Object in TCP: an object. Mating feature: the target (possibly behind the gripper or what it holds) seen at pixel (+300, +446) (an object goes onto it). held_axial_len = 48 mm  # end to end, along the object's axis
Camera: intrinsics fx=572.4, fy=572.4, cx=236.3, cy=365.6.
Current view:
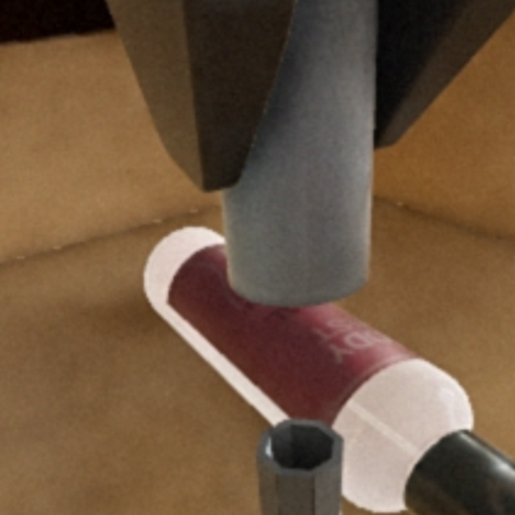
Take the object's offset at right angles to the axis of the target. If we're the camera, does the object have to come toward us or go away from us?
toward us
